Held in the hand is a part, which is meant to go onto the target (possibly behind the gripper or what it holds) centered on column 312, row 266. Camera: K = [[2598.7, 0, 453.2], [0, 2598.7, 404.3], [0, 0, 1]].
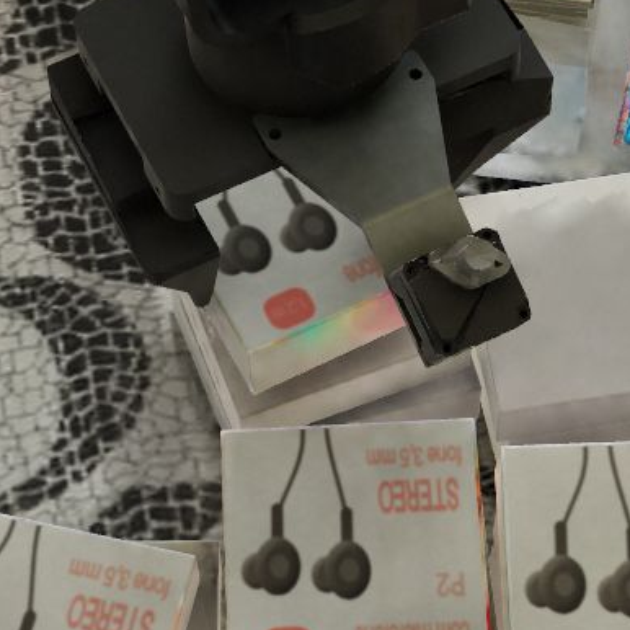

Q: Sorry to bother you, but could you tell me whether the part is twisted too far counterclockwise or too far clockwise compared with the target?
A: Counterclockwise
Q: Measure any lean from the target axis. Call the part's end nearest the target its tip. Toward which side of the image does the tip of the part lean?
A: Right
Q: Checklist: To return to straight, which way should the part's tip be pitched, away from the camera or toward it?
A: The tip should be pitched 7° away from the camera.
